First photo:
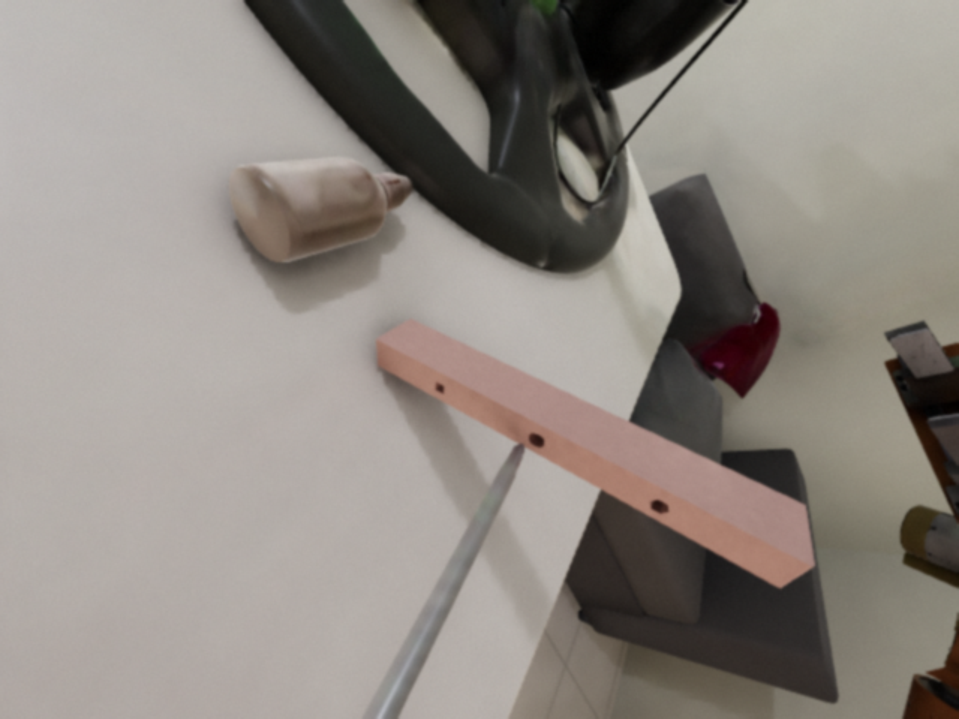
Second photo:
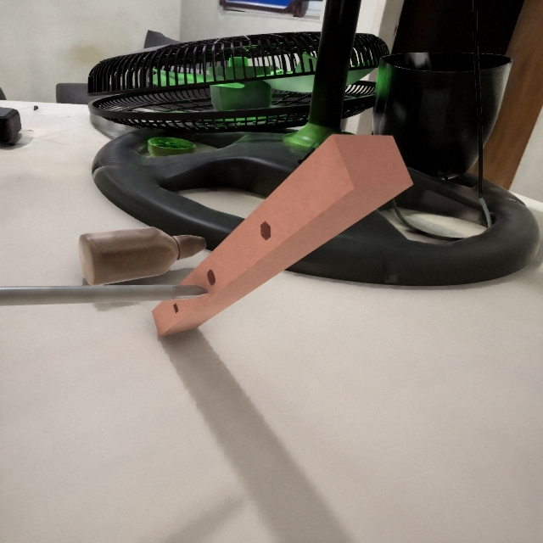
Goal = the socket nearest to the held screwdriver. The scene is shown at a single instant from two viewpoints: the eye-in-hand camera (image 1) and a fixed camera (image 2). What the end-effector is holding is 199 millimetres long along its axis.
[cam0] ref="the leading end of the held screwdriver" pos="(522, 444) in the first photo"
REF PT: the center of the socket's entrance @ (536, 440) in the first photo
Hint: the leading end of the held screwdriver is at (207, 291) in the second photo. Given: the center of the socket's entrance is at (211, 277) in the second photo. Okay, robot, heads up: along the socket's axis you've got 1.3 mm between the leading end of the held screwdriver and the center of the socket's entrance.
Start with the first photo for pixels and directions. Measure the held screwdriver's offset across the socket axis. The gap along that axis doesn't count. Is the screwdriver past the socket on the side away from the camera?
Yes
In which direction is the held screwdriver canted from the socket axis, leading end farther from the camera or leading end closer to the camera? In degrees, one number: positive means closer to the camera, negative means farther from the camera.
-9
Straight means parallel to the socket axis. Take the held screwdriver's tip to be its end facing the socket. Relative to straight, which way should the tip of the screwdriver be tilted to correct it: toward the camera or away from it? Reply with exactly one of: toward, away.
toward
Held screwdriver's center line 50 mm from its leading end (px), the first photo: (463, 557)
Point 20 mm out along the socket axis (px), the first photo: (511, 478)
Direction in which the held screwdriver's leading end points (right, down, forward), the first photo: [0.40, -0.39, 0.83]
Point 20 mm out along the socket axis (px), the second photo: (162, 286)
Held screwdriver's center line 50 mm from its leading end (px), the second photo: (70, 294)
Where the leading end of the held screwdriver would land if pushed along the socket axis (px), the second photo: (210, 291)
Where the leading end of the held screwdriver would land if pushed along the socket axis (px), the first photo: (523, 442)
